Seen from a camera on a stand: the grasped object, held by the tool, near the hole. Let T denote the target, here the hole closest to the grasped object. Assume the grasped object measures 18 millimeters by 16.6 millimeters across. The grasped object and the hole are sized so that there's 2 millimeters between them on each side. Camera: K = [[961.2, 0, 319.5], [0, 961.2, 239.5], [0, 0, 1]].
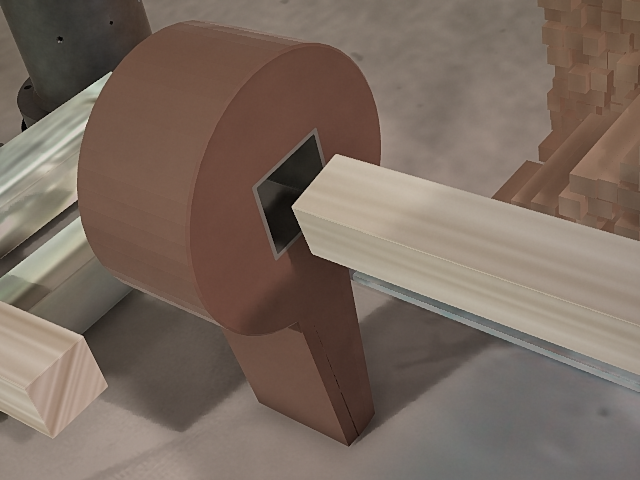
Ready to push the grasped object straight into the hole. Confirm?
No. Twist the grasped object 7 deg clockwise, as seen from its rear end. Then slide it straight in.
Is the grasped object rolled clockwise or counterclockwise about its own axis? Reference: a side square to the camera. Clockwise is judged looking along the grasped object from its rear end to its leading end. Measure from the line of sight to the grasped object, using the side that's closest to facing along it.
clockwise
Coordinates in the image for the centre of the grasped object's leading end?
(323, 204)
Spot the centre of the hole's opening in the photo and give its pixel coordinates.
(295, 194)
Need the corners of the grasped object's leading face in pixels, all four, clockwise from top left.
(335, 152), (353, 201), (311, 254), (290, 206)
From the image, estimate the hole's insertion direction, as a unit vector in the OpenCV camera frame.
[-0.78, -0.27, 0.56]
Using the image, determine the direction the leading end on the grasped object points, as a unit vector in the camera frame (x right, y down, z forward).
[-0.78, -0.28, 0.56]
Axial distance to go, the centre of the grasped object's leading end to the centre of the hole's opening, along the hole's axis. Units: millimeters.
8.3 mm
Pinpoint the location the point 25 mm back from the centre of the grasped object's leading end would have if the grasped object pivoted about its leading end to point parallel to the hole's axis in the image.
(413, 232)
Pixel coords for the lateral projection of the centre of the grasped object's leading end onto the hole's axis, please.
(323, 203)
